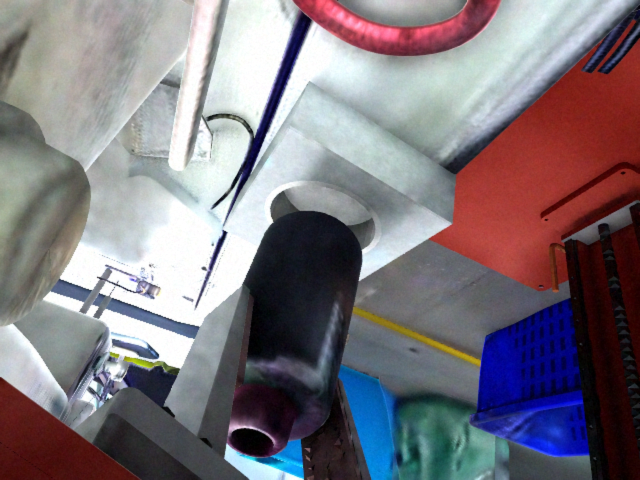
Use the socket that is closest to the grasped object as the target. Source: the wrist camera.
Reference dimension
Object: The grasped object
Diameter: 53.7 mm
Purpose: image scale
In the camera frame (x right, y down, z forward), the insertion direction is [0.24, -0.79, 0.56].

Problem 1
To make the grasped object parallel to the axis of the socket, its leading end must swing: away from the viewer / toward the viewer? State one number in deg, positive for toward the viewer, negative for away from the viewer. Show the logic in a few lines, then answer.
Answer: If it were straight, the grasped object would be seen about 58° from end-on
It's seen about 36° from end-on
Its back end leans 58 - 36 = 22° toward the viewer, so its leading end points away from the viewer
Final answer: +22
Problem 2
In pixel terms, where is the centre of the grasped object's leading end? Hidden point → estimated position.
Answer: (312, 251)
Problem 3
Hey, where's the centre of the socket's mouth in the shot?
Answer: (321, 223)
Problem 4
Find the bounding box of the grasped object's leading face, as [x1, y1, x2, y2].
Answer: [265, 209, 360, 289]
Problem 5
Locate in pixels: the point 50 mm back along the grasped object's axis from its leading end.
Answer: (292, 316)
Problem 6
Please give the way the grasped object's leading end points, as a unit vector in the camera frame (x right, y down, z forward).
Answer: [0.16, -0.53, 0.83]
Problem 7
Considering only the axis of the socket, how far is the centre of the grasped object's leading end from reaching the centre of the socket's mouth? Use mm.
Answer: 17.9 mm
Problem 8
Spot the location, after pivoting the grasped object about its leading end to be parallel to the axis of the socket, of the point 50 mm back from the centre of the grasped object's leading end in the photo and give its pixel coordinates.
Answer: (285, 338)
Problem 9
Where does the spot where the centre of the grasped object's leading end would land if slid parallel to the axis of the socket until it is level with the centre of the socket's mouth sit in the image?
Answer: (320, 225)
